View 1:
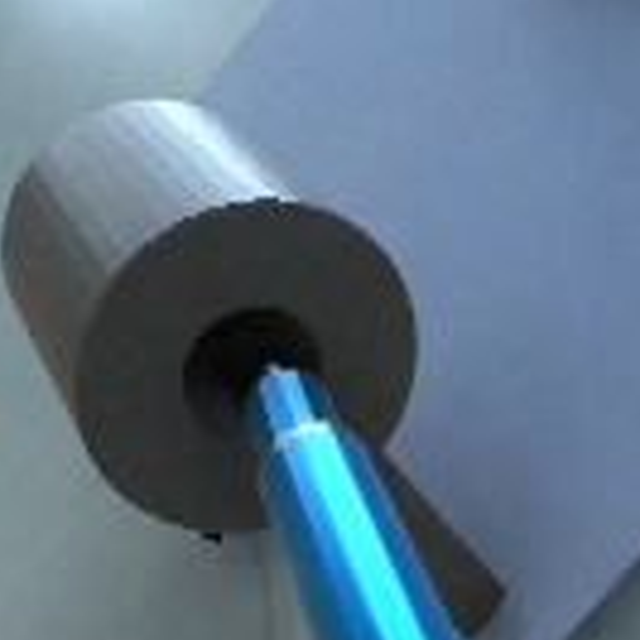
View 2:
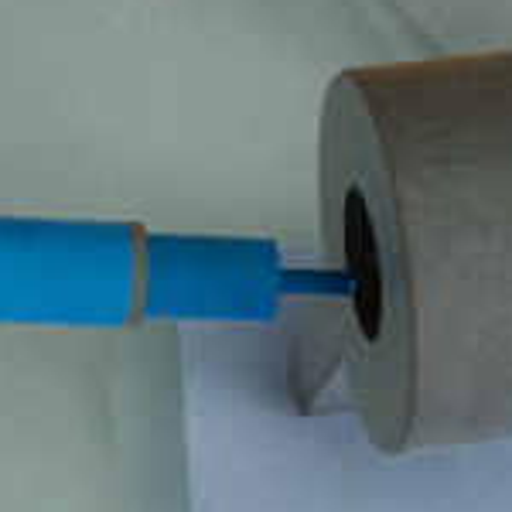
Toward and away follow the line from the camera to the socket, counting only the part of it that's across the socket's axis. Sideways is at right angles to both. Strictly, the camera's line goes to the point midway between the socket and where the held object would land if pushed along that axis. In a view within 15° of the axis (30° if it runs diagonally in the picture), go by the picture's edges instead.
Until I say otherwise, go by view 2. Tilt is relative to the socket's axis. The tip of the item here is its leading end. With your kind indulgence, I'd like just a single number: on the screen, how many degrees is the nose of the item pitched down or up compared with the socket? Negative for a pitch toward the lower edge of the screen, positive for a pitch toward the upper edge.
-9°
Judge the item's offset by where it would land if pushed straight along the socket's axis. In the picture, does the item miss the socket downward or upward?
It misses downward in the picture.
